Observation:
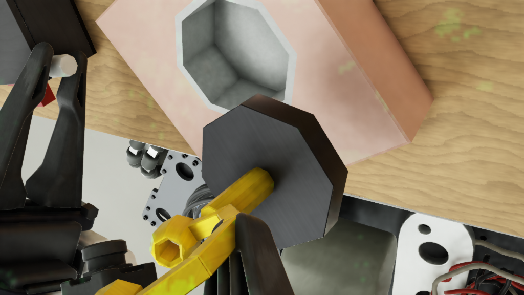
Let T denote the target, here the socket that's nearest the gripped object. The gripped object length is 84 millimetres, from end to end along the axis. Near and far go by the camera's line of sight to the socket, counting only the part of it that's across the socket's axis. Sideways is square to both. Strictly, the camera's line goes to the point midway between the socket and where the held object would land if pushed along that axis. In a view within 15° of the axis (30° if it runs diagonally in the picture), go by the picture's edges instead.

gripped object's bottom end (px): x=278, y=166
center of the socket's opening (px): x=232, y=60
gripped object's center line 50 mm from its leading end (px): x=172, y=257
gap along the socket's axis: 40.0 mm
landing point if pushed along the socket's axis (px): x=327, y=107
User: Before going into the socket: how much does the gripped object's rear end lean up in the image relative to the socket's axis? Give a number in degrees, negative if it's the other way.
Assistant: 7
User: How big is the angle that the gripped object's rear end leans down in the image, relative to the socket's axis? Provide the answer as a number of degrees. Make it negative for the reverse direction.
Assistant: -7
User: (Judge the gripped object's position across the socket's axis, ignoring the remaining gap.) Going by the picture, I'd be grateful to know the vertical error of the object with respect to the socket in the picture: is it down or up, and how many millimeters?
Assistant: Down, 37.6 mm
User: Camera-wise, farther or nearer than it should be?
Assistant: Nearer
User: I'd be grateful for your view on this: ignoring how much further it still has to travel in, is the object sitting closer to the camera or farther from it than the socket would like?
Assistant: closer
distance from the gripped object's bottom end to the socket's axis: 41.6 mm
